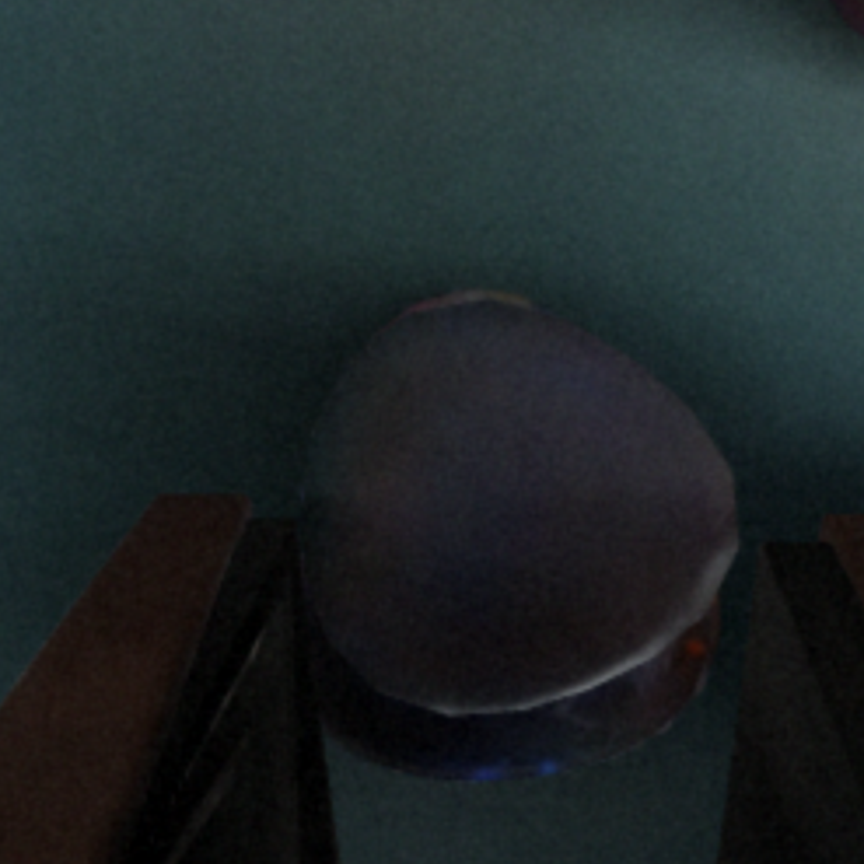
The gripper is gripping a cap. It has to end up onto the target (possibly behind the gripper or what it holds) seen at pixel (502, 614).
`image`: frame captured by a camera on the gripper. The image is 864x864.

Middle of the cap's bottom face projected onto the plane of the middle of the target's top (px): [500, 472]
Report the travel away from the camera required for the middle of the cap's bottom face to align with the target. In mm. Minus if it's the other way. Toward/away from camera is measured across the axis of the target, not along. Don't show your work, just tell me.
7.8
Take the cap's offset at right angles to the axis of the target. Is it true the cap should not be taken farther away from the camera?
No
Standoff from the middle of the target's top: 5.6 mm
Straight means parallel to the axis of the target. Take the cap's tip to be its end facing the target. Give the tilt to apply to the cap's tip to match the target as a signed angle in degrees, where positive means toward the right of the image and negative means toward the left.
-3°
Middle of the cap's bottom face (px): [508, 514]
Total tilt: 3°
